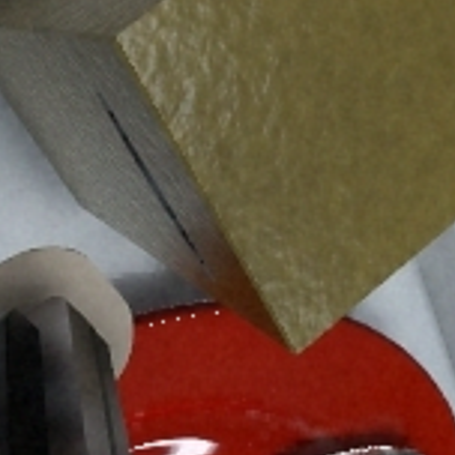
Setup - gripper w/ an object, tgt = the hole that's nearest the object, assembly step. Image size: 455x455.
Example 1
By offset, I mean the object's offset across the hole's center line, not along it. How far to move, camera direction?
7.2 mm away from the camera.
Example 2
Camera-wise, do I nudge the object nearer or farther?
farther
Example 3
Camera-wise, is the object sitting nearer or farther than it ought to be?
nearer
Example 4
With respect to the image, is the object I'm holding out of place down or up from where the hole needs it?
down
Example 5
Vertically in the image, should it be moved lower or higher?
Higher
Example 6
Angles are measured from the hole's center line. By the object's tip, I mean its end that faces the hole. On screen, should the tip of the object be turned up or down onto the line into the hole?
down
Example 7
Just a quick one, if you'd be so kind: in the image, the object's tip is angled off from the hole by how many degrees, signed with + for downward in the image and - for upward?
-4°
